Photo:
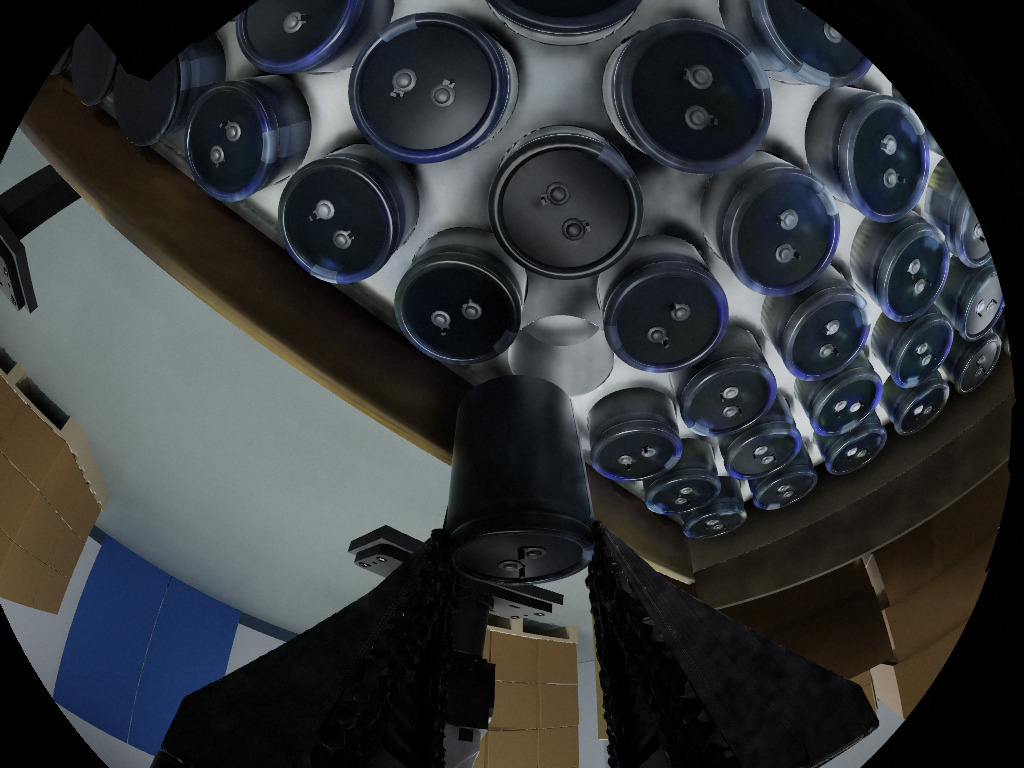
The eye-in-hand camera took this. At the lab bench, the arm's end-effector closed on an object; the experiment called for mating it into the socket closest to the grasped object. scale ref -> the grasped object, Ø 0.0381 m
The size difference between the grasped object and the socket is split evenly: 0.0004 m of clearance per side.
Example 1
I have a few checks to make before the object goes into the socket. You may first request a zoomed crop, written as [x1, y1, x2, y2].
[350, 230, 740, 620]
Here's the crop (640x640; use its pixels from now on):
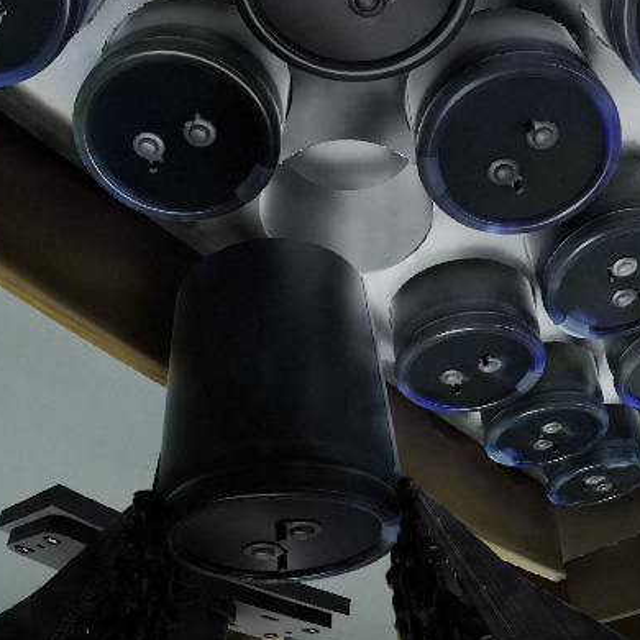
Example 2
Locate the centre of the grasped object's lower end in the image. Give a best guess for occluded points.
[272, 307]
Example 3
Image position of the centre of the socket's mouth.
[347, 213]
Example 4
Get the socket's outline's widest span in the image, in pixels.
172 px
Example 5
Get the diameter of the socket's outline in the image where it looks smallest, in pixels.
133 px
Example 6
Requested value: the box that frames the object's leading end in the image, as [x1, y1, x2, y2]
[175, 233, 368, 366]
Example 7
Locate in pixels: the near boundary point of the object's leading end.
[273, 233]
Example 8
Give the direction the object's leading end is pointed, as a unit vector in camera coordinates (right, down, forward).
[-0.02, -0.66, 0.75]
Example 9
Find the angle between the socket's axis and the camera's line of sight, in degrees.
40°
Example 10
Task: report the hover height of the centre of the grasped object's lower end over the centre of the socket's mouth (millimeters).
28 mm
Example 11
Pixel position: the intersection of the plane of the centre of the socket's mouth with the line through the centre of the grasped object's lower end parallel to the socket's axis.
[284, 217]
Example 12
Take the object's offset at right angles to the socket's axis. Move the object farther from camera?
No
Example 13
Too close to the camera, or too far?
Too far.
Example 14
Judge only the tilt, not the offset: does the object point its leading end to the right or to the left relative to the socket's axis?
Left
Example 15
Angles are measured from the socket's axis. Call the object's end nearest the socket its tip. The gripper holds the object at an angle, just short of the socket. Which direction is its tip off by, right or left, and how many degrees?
Left, 7 degrees
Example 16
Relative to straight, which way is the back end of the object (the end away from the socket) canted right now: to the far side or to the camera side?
Camera side
